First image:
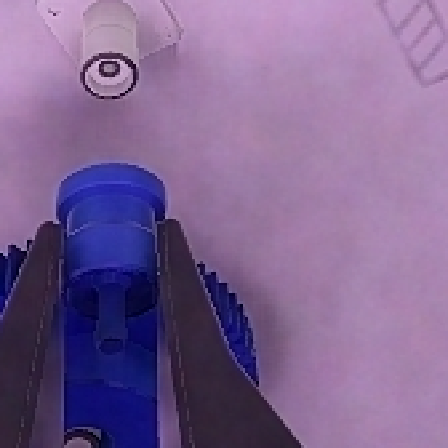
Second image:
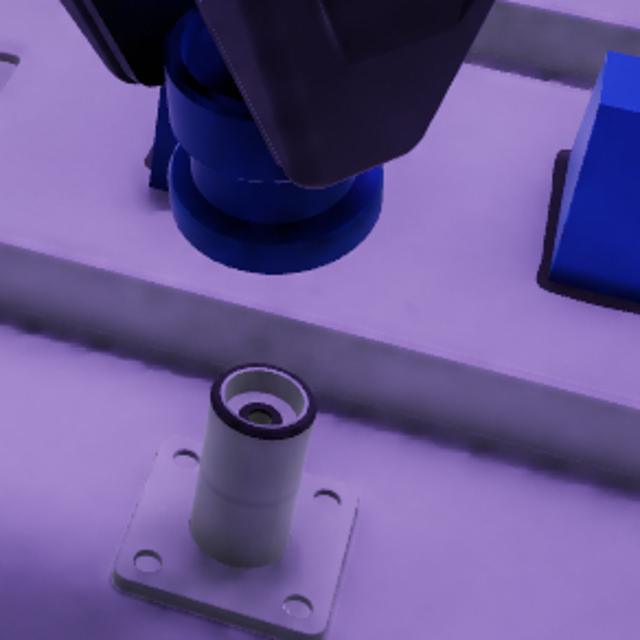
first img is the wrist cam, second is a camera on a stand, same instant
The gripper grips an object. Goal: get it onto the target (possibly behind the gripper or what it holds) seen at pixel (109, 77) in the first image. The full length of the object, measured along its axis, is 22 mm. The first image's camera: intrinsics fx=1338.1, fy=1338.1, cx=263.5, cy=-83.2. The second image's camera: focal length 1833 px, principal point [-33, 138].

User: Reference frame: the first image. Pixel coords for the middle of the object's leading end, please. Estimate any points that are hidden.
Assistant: [111, 193]
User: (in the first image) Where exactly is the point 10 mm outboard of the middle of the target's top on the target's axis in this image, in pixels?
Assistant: [109, 119]
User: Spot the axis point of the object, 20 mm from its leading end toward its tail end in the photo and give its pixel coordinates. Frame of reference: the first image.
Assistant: [111, 329]
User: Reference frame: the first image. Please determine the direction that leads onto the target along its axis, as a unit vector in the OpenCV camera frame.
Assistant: [-0.10, -0.48, 0.87]
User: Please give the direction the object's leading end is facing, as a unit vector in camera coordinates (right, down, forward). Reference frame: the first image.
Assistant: [-0.08, -0.70, 0.71]
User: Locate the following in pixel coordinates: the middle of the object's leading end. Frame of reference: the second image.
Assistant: [275, 199]
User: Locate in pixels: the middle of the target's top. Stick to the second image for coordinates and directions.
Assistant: [264, 396]
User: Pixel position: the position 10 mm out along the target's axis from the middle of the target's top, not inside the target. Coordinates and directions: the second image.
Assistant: [282, 299]
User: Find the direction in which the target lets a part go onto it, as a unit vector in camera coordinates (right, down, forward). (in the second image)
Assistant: [-0.04, 0.82, 0.58]
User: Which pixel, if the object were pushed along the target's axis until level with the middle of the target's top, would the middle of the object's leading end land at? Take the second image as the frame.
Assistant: [236, 419]
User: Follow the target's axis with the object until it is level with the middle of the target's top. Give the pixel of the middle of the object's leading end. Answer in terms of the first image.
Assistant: [111, 97]
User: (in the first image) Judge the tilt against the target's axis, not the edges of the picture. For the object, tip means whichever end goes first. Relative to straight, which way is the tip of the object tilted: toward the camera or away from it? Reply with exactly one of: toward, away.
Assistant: toward
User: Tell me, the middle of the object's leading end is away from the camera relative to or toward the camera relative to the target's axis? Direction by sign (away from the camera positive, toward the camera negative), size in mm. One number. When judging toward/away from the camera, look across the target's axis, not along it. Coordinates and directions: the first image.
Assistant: 3.6
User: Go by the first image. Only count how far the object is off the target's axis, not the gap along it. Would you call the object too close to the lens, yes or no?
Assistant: No
